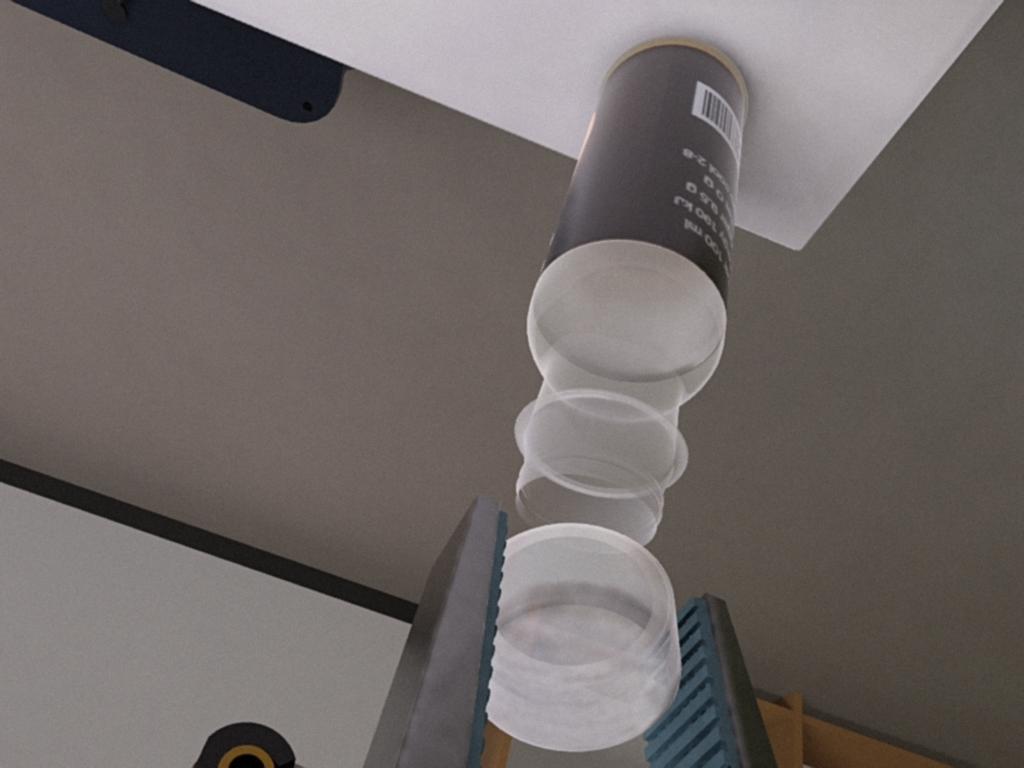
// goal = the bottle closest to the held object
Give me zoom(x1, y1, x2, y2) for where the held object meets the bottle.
zoom(450, 400, 800, 750)
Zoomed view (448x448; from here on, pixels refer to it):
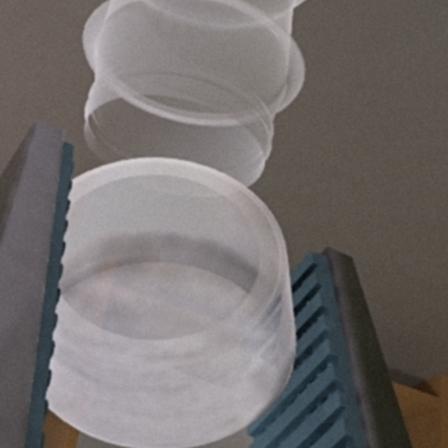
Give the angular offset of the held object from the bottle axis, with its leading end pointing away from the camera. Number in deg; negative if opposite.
25
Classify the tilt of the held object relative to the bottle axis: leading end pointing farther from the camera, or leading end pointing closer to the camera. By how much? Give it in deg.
25° farther
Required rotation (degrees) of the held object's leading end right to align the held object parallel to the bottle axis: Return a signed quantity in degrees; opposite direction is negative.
9
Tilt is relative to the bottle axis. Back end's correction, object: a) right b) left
b
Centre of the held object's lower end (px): (153, 261)
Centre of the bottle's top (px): (175, 134)
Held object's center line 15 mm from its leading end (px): (155, 330)
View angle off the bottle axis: 58°
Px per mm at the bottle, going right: 5.7
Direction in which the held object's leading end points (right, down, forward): [0.05, -0.42, 0.91]
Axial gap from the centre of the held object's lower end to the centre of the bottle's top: 24.2 mm
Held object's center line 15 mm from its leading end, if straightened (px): (135, 352)
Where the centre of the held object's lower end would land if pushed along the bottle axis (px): (178, 135)
